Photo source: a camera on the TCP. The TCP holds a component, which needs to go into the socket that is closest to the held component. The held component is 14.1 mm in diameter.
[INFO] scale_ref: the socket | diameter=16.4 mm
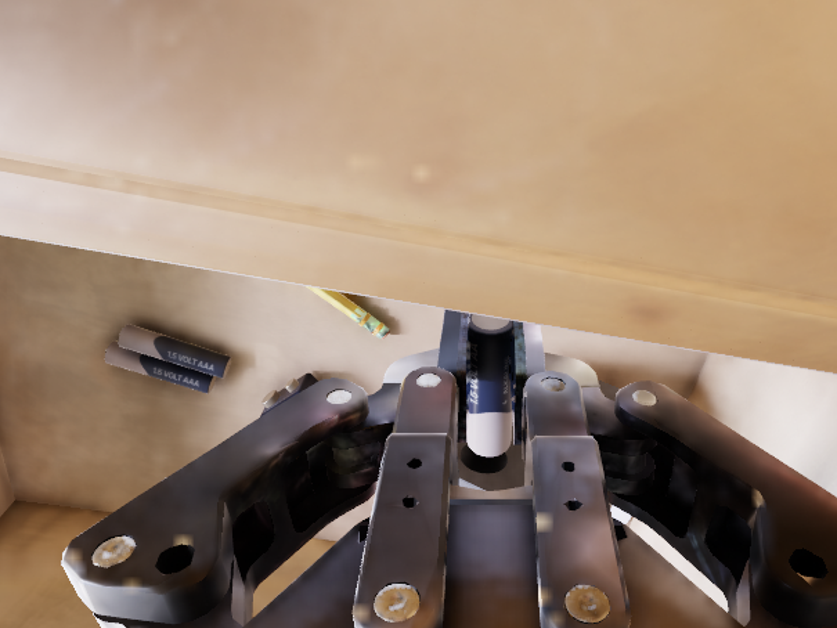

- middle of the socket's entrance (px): (483, 457)
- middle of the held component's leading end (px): (489, 443)
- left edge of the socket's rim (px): (459, 452)
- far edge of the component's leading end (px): (491, 427)
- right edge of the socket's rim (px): (507, 461)
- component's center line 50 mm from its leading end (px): (490, 319)
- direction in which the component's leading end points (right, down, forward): [-0.01, 0.75, 0.66]
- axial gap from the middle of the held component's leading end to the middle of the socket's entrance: 11.2 mm
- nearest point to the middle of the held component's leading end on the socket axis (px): (488, 431)
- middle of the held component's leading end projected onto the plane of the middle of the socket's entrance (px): (484, 469)
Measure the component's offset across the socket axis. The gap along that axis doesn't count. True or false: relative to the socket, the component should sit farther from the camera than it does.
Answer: True
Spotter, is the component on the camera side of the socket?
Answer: Yes
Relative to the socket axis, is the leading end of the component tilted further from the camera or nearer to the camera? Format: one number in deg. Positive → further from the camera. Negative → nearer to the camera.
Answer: +10
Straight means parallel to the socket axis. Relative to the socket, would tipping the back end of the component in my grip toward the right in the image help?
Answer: Yes
